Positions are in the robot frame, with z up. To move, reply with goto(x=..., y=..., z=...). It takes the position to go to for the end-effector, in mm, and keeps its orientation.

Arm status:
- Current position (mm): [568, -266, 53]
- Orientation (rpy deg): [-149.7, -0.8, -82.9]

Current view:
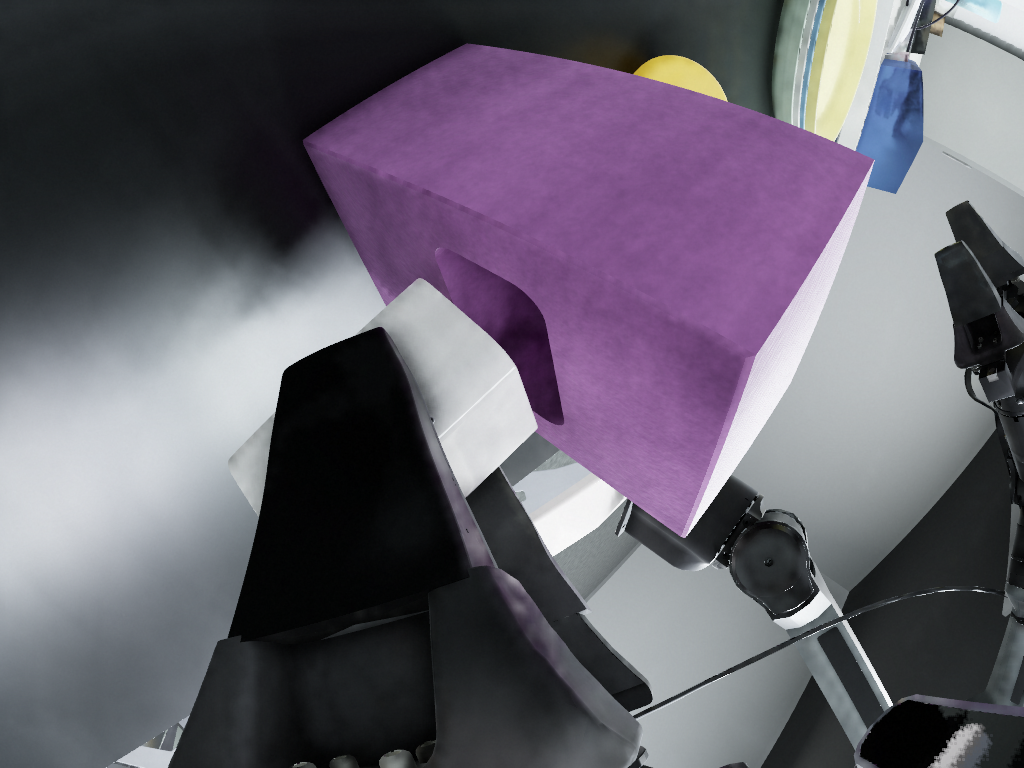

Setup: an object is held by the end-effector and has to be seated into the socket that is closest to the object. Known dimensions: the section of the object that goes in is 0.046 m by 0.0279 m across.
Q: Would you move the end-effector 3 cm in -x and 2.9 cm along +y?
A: goto(x=538, y=-237, z=53)
